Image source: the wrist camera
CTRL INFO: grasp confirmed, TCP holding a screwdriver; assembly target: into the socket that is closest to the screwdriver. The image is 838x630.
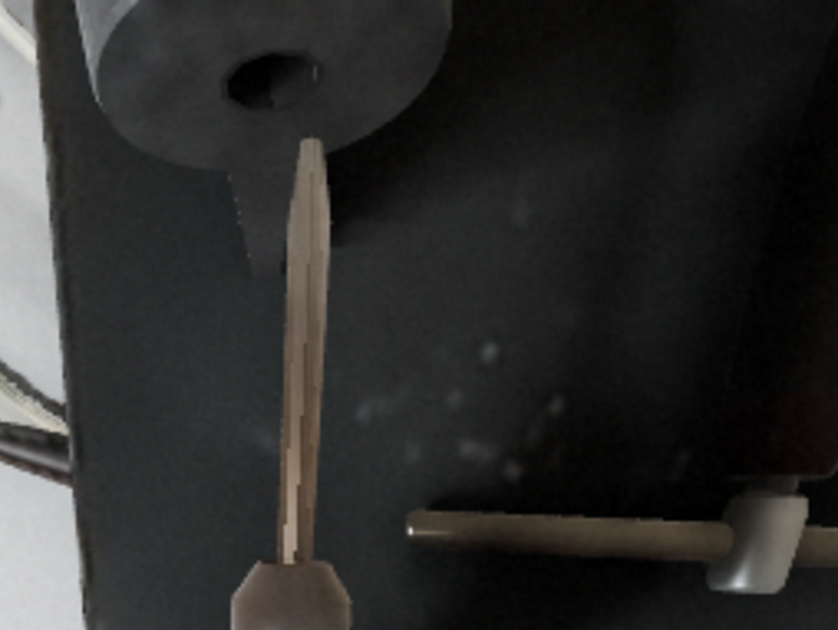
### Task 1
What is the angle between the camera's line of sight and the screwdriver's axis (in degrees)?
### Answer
70 deg
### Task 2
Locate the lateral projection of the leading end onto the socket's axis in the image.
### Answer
[276, 132]
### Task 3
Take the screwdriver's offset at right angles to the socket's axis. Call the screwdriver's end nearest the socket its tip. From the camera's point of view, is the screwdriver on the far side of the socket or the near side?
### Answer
The far side
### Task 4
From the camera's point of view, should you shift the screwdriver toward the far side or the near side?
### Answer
The near side
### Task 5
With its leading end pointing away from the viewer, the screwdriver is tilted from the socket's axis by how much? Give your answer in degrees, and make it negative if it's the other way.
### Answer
-1
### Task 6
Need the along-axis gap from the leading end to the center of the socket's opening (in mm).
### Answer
3.2 mm
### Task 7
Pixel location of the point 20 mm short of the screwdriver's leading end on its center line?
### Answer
[302, 398]
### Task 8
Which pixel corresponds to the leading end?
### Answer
[312, 135]
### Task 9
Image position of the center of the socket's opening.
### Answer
[271, 82]
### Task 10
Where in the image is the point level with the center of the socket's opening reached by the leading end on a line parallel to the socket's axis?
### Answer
[308, 87]
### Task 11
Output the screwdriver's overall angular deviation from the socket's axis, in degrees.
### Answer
10 deg
